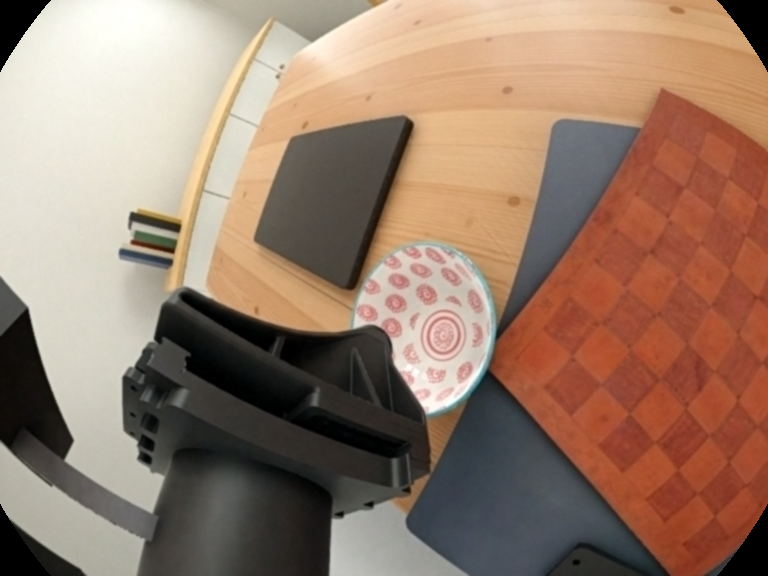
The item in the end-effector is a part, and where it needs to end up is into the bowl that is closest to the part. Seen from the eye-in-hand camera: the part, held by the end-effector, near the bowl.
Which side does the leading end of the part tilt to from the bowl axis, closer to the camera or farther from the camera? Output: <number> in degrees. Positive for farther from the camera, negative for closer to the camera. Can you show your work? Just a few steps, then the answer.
Leading end at (373, 346)
10 mm back along its center line: (364, 350)
If it were straight, that would be at (362, 345)
The difference has a component of 2.5 px closer to the camera
At about 1.16 px/mm, that's 2.5 / 1.16 = 2.2 mm
Its tail end leans asin(2.2 / 10) = 13° that way, so its leading end points farther from the camera
Answer: 13

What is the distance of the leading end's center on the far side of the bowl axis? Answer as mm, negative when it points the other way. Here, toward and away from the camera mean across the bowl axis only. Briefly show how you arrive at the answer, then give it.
Leading end at (373, 346), bowl at (410, 329)
Gap along the axis ≈ 23.9 mm
Pushed straight in, it lands at (397, 347)
Its miss has a component of 12.5 px farther from the camera
Scale that way ≈ 1.16 px/mm
Offset = 12.5 / 1.16 = 10.8 mm
Answer: 10.8

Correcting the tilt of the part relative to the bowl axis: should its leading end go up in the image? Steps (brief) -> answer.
Leading end at (373, 346)
10 mm back along its center line: (364, 350)
If it were straight, that would be at (362, 345)
The difference has a component of 4.2 px down in the image
At about 1.64 px/mm, that's 4.2 / 1.64 = 2.6 mm
Its tail end leans asin(2.6 / 10) = 15° that way, so its leading end points up in the image
Answer: no

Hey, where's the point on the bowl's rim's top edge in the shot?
(414, 246)

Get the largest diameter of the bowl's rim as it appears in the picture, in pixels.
168

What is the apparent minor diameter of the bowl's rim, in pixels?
137

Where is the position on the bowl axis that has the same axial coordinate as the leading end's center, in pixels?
(387, 326)
